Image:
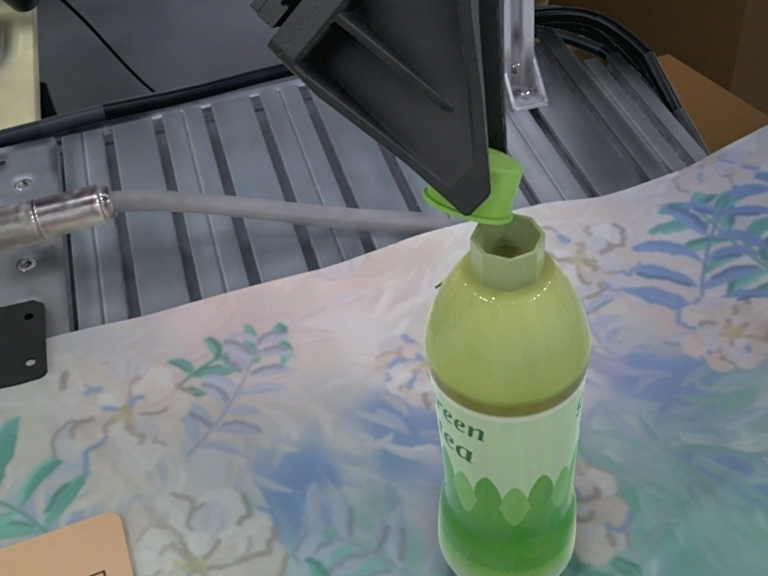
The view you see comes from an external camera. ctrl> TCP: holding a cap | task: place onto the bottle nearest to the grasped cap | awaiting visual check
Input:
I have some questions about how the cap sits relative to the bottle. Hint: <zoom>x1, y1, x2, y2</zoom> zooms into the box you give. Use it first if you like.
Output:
<zoom>300, 60, 570, 330</zoom>
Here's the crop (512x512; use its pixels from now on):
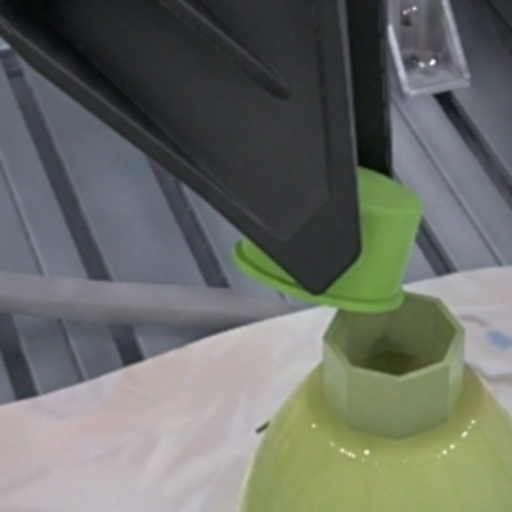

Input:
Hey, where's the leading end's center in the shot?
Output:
(316, 277)

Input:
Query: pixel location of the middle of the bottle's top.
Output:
(393, 333)

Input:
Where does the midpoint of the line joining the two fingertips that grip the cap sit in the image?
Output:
(359, 251)

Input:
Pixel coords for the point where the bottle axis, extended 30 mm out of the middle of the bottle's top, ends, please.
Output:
(395, 209)

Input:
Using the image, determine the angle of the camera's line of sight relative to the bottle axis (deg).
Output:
48 deg

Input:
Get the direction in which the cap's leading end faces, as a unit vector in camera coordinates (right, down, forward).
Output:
[-0.24, 0.90, 0.37]

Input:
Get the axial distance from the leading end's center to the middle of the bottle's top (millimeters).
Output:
10.5 mm

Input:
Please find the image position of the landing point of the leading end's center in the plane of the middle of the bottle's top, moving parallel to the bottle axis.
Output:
(318, 319)

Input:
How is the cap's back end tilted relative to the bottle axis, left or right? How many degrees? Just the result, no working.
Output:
right, 16 deg

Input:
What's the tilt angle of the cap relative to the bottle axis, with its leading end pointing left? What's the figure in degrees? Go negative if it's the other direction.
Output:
+16

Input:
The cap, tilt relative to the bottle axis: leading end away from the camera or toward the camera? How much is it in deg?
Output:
toward, 24 deg

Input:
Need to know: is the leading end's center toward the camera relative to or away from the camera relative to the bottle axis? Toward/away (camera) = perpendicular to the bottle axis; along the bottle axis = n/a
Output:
away

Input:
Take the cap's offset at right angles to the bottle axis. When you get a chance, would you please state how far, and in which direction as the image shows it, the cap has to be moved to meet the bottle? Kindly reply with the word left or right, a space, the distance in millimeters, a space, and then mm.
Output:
right 14.3 mm
